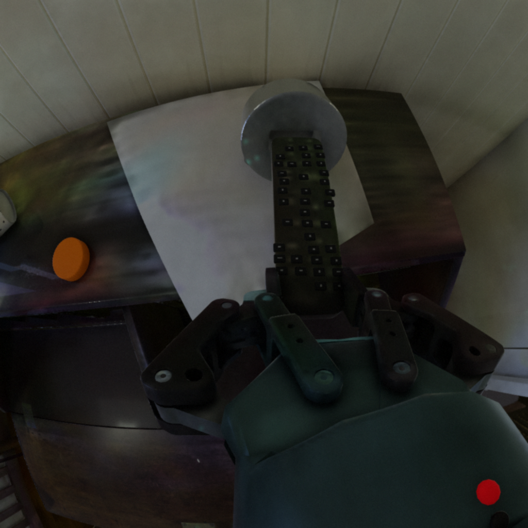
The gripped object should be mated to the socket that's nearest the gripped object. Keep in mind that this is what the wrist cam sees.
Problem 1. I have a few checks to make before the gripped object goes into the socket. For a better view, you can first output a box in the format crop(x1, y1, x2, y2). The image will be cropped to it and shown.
crop(170, 80, 410, 320)
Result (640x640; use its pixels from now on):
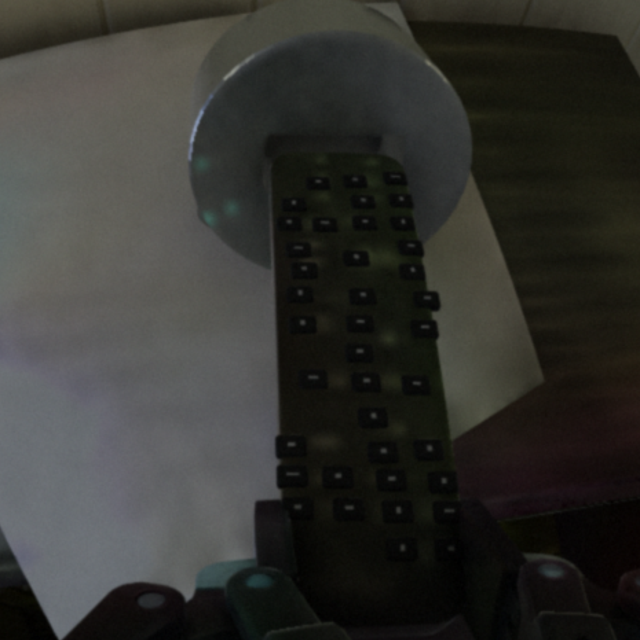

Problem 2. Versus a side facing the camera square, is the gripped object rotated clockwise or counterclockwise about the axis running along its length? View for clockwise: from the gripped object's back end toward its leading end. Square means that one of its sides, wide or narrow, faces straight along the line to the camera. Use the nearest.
Clockwise

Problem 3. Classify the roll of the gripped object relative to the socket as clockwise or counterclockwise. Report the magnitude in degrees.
Counterclockwise, 0.7°

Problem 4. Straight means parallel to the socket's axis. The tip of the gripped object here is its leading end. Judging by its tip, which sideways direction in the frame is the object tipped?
Right

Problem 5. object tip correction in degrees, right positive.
-7.6

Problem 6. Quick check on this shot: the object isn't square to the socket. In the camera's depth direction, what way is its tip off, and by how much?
Toward the camera, 13.7°

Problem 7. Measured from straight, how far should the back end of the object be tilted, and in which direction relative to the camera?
13.7°, toward the camera
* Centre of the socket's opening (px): [333, 165]
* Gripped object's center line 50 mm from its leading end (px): [347, 294]
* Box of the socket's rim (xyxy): [263, 132, 406, 197]
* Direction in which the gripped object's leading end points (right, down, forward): [-0.01, -0.92, 0.38]
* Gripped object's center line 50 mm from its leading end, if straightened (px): [361, 258]
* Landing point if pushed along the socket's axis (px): [332, 166]
